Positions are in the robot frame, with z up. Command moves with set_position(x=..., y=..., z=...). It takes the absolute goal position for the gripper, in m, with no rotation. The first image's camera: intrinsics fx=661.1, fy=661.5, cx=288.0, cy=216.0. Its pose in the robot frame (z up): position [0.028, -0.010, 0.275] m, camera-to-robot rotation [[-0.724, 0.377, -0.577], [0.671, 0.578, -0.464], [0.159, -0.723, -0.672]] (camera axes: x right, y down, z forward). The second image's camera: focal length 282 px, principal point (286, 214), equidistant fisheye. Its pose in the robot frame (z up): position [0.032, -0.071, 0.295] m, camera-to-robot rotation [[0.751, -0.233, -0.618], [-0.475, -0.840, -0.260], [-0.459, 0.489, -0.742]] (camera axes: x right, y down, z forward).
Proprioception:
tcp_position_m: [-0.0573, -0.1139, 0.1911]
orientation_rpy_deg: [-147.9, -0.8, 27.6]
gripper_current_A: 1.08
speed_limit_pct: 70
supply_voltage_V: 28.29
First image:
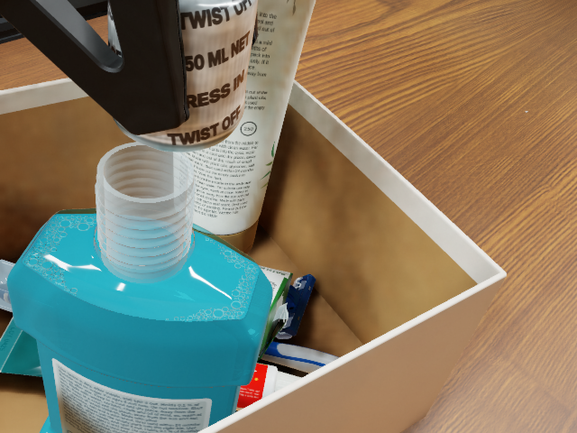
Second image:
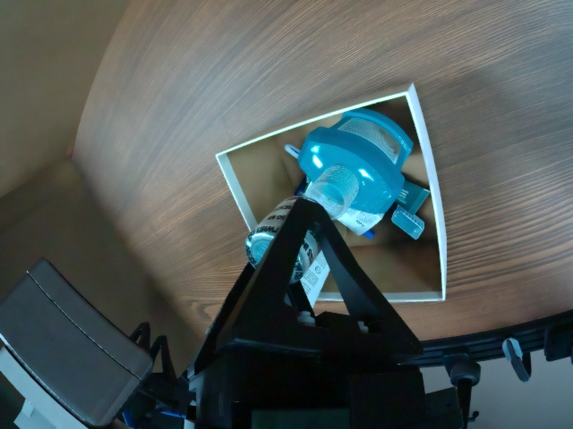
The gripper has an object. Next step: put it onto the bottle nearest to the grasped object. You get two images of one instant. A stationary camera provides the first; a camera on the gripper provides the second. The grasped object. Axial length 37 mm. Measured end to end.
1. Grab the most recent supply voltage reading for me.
28.29 V
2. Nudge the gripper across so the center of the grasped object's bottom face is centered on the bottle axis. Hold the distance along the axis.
set_position(x=-0.0471, y=-0.1110, z=0.1911)
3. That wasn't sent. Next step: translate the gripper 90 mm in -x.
set_position(x=-0.1473, y=-0.1139, z=0.1911)
